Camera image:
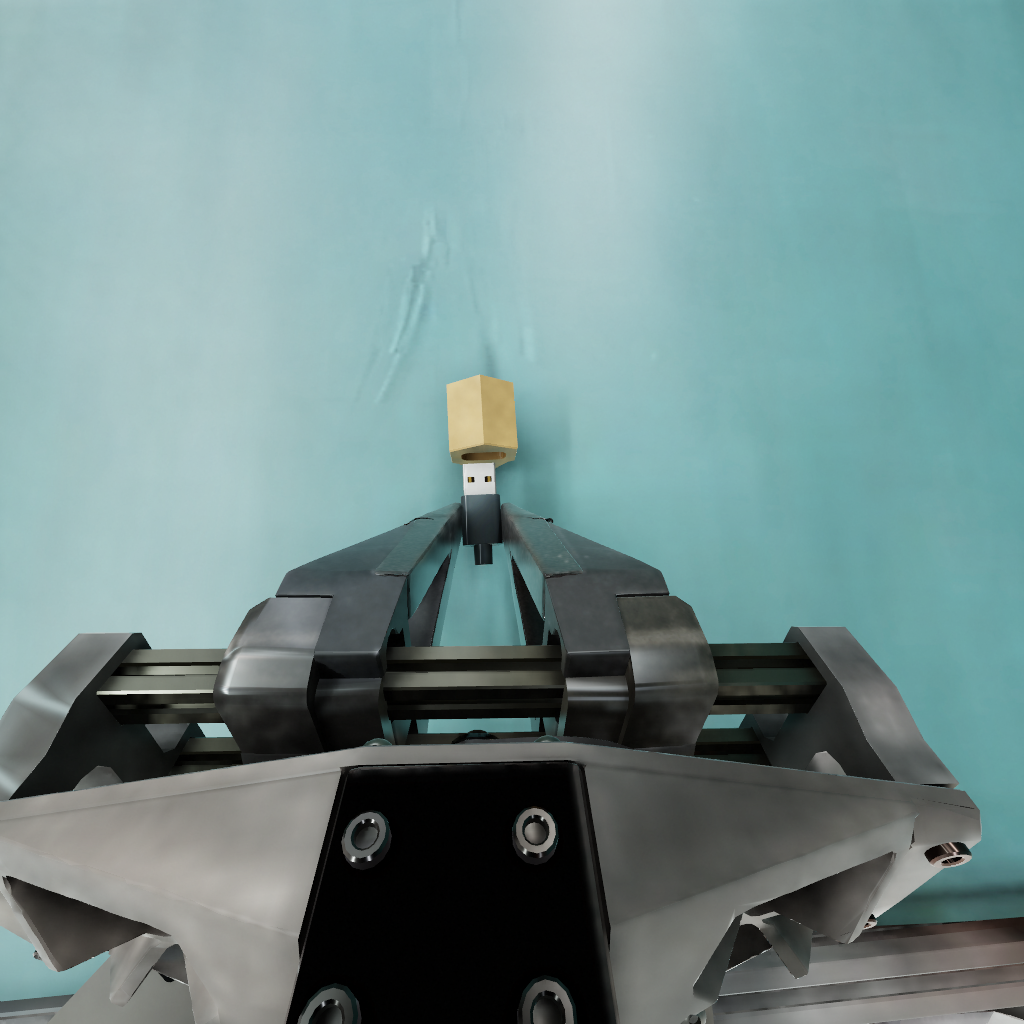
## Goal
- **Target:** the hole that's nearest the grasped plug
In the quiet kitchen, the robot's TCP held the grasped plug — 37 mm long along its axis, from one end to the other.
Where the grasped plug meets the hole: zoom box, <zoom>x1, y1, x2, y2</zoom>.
<zoom>380, 420, 560, 600</zoom>
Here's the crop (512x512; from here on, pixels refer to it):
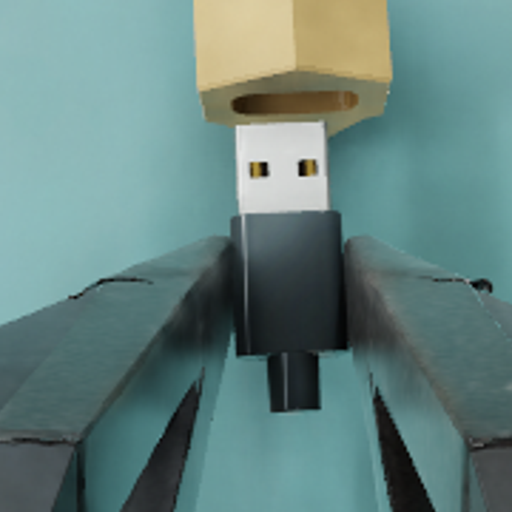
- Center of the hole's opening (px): (295, 103)
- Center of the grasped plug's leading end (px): (281, 128)
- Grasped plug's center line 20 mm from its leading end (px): (288, 279)
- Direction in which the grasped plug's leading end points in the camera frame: [-0.06, -0.98, 0.19]
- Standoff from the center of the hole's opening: 5.0 mm
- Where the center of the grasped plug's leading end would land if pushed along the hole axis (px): (279, 91)
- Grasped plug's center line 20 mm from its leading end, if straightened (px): (289, 279)
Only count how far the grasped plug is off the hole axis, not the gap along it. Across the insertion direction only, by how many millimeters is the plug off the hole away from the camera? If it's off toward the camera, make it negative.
-5.5 mm
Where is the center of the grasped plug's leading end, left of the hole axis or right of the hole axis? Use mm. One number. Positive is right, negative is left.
-2.0
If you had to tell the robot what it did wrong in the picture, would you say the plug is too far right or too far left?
I'd say it's too far left.
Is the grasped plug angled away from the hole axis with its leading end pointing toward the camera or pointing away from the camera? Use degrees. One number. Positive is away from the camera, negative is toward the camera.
1
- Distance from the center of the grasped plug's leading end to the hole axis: 5.9 mm
